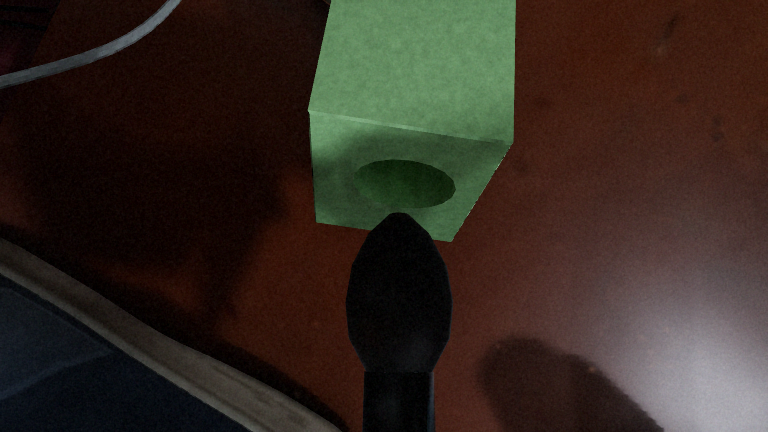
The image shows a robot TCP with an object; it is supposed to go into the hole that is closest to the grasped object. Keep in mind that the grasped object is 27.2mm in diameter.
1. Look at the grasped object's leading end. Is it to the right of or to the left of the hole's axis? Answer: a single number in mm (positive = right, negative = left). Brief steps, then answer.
Leading end at (398, 215), hole at (403, 186)
Gap along the axis ≈ 8.8 mm
Pushed straight in, it lands at (402, 185)
Its miss has a component of 1.6 px left
Scale that way ≈ 3.69 px/mm
Offset = 1.6 / 3.69 = 0.4 mm
So: -0.4
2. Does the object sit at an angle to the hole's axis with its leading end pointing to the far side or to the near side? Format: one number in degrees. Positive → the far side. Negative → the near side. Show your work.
Leading end at (398, 215)
30 mm back along its center line: (398, 331)
If it were straight, that would be at (385, 328)
The difference has a component of 3.5 px to the far side
At about 0.84 px/mm, that's 3.5 / 0.84 = 4.2 mm
Its tail end leans asin(4.2 / 30) = 8° that way, so its leading end points to the near side
So: -8
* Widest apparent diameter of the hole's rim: 102 px
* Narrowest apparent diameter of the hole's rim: 48 px
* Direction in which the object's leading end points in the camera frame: [0.01, -0.96, 0.28]
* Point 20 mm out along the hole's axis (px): (395, 255)
